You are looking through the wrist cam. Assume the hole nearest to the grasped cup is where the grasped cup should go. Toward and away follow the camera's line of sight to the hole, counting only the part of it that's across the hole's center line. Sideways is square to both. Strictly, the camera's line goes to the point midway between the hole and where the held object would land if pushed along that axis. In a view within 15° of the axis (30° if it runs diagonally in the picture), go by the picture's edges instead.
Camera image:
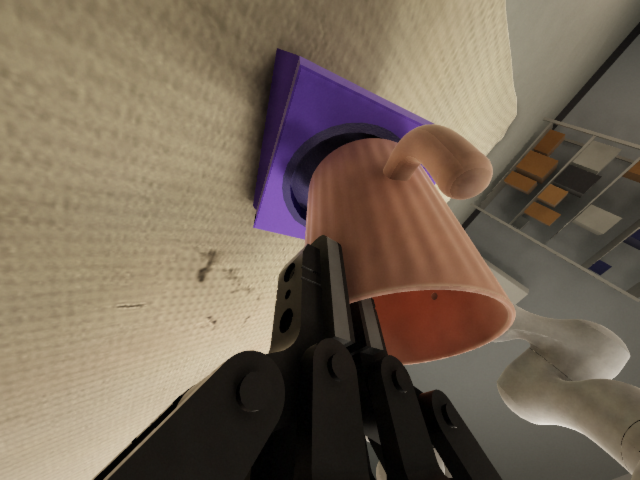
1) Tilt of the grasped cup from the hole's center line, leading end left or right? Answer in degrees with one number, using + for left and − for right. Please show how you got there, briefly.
Leading end at (363, 192)
50 mm back along its center line: (377, 248)
If it were straight, that would be at (382, 247)
The difference has a component of 5.6 px left
At about 1.94 px/mm, that's 5.6 / 1.94 = 2.9 mm
Its back end leans asin(2.9 / 50) = 3° that way, so its leading end points right
Final answer: -3
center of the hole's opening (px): (347, 191)
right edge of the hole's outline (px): (406, 171)
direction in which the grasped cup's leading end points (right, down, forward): [-0.02, -0.74, 0.68]
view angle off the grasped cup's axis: 37 degrees
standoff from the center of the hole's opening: 5.7 mm
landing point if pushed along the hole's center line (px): (362, 187)
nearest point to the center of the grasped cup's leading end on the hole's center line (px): (349, 196)
